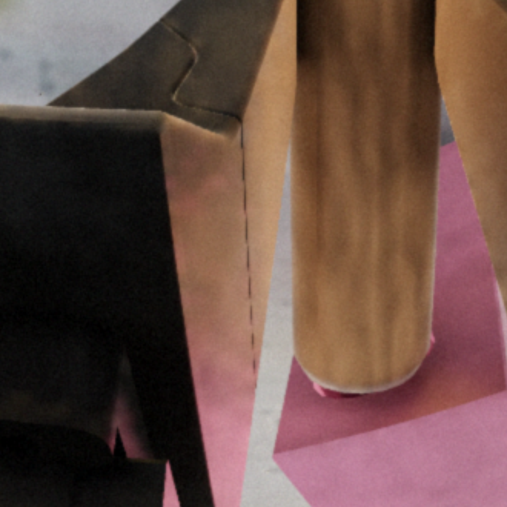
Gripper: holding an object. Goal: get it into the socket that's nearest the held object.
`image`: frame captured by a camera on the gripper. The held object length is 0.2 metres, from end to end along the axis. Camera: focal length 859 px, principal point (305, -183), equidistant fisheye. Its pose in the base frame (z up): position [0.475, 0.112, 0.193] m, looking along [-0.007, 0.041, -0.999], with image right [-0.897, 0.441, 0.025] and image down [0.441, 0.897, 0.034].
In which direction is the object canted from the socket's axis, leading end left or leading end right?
Left

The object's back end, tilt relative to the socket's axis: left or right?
Right

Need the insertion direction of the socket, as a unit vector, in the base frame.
[0.00, 1.00, 0.00]

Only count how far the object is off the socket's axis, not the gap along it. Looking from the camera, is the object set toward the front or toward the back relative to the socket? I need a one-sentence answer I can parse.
It is set toward the front.

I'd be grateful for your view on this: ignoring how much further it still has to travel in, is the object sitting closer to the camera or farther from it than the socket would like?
closer

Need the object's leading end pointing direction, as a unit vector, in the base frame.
[0.42, 0.90, -0.12]

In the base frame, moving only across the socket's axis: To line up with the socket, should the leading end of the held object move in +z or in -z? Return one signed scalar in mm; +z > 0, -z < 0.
-7

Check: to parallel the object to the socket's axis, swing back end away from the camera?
Yes

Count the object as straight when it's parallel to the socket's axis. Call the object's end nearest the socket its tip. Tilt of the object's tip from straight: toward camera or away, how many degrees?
Away, 13.7°

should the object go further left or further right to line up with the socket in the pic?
further right
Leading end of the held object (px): (360, 368)
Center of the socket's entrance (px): (373, 360)
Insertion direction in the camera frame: [0.44, 0.90, 0.04]
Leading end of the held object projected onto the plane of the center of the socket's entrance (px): (372, 386)
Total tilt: 25.7°
